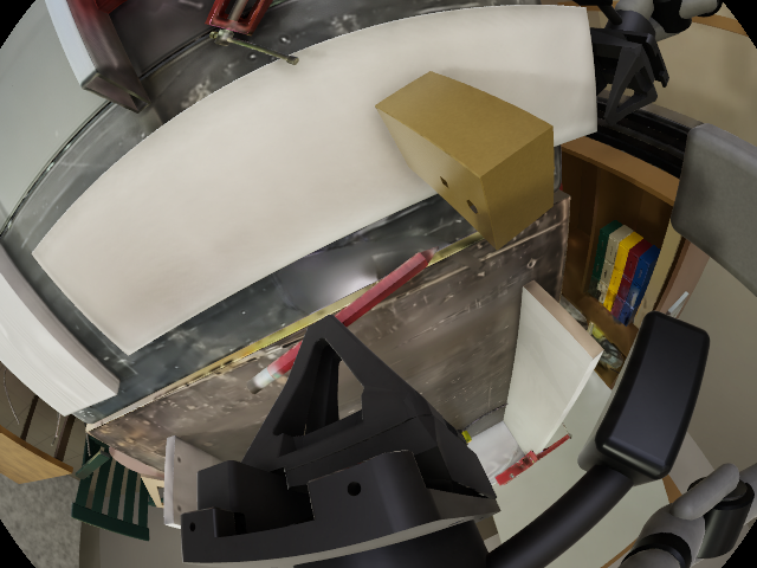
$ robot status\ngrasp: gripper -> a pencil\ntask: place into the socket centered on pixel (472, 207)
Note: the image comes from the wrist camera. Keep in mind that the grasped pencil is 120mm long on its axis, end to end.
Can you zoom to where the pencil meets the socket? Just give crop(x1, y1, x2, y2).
crop(360, 180, 480, 300)
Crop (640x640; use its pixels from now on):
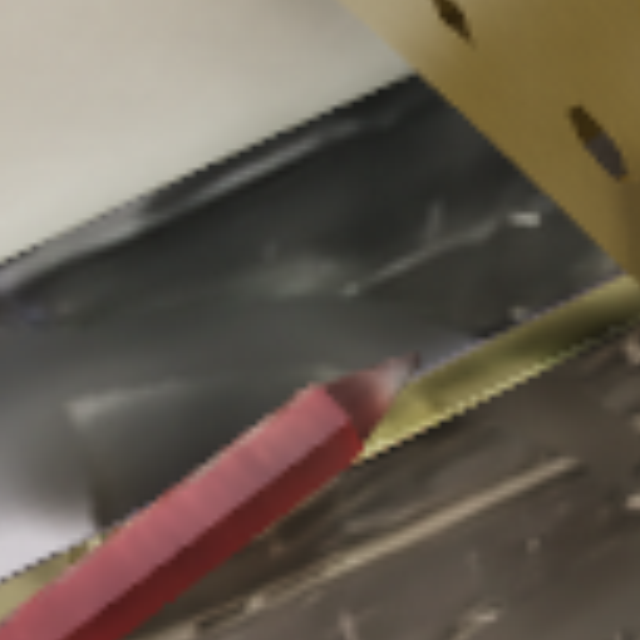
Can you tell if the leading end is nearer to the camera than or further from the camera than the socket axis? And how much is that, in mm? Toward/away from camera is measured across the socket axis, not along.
Further, 10 mm
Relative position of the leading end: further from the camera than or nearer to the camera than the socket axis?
Further
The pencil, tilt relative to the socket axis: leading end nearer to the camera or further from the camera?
Further
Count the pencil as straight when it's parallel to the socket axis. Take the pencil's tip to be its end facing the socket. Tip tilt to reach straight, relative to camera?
9° toward the camera.
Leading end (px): (421, 353)
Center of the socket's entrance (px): (598, 143)
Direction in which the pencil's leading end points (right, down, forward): [0.80, -0.60, 0.03]
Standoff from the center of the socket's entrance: 23 mm
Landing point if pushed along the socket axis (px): (614, 210)
